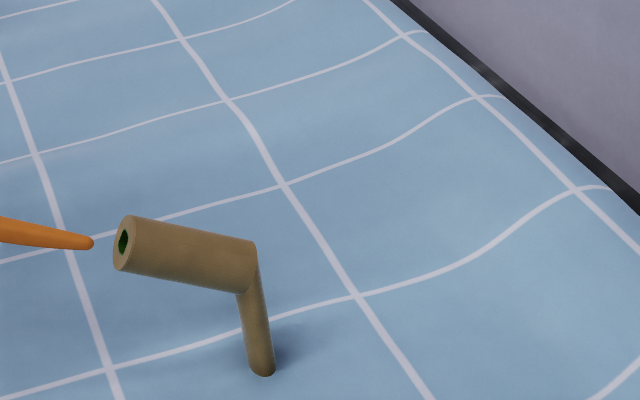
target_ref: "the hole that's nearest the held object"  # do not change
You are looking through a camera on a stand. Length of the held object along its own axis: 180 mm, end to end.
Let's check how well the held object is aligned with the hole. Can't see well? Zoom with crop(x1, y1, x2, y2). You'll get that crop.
crop(0, 110, 210, 320)
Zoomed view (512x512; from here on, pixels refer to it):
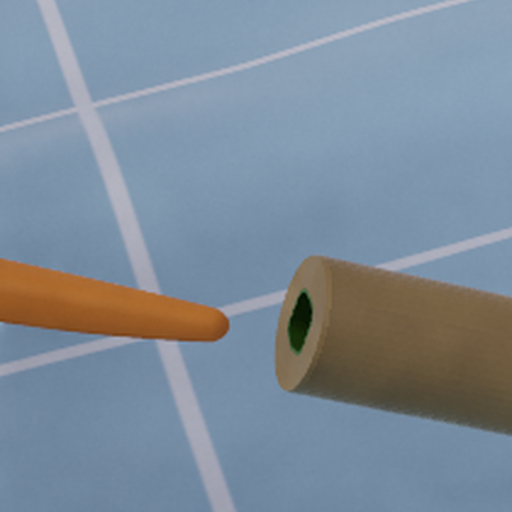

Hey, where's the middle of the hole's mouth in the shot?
[300, 322]

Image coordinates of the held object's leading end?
[229, 328]

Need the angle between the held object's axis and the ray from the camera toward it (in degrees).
84

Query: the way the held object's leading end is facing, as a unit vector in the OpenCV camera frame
[0.95, 0.18, 0.25]

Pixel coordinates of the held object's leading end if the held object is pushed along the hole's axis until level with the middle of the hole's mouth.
[292, 341]

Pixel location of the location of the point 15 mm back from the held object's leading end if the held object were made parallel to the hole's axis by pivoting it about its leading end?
[102, 302]

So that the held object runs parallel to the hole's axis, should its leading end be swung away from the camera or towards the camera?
away

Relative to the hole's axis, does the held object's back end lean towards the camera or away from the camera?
away

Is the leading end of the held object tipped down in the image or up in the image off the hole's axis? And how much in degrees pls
2° up

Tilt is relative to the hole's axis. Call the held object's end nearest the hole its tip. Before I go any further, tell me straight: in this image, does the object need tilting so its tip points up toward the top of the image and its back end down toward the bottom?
No

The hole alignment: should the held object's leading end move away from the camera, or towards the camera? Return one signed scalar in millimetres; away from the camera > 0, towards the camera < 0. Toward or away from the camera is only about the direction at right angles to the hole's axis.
-1.2
